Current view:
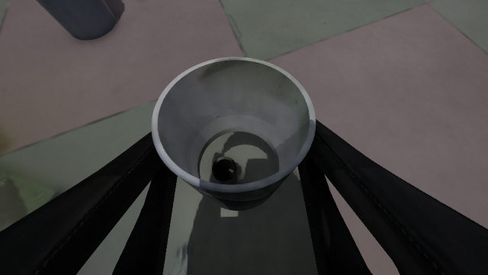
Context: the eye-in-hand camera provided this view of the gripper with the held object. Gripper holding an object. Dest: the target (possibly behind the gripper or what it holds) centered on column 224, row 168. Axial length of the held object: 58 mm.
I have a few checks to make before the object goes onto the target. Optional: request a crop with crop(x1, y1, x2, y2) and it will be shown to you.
crop(150, 100, 300, 250)
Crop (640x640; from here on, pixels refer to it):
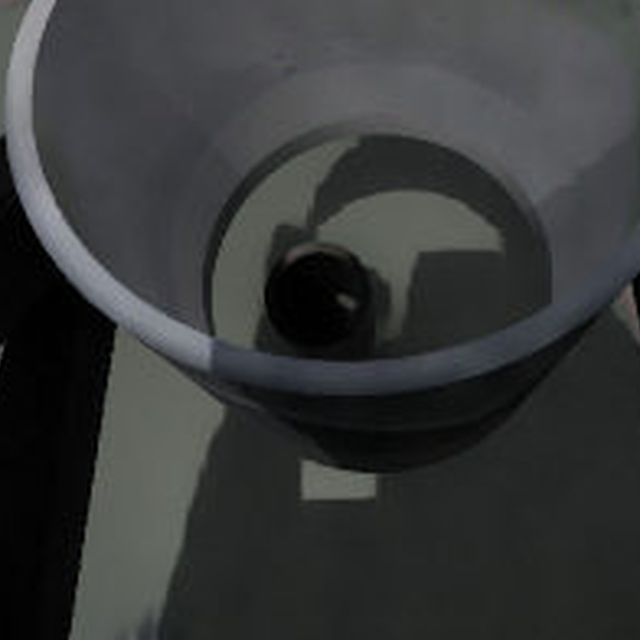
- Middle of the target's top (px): [317, 292]
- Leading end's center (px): [379, 278]
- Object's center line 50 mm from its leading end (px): [363, 94]
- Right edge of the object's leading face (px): [558, 278]
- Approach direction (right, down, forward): [-0.01, 0.37, 0.93]
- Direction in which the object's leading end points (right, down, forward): [0.00, 0.47, 0.88]
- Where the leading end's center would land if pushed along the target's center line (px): [381, 296]

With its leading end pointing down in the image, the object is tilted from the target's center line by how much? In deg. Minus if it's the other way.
6.2

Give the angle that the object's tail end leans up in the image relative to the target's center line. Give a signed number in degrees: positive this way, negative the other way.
6.2

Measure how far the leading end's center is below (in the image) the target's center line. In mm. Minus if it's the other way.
0.7

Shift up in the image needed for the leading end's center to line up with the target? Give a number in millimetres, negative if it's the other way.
0.7

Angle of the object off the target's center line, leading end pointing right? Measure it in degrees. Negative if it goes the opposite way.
0.4
